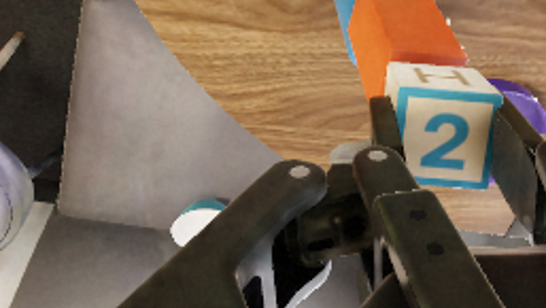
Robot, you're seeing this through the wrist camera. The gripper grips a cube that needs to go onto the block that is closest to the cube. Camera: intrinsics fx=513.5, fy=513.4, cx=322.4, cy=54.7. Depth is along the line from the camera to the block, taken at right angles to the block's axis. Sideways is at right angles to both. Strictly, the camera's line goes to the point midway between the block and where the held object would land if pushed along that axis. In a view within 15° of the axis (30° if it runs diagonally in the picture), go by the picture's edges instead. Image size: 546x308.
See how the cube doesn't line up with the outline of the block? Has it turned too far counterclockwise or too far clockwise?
counterclockwise

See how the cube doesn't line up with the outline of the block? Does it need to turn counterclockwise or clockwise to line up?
clockwise

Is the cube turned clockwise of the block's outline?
No.

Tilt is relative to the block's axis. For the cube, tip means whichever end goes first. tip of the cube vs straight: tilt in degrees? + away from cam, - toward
+22°

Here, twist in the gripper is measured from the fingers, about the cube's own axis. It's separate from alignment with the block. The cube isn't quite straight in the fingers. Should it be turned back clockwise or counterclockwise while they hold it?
It should be turned back counterclockwise, 7 degrees.
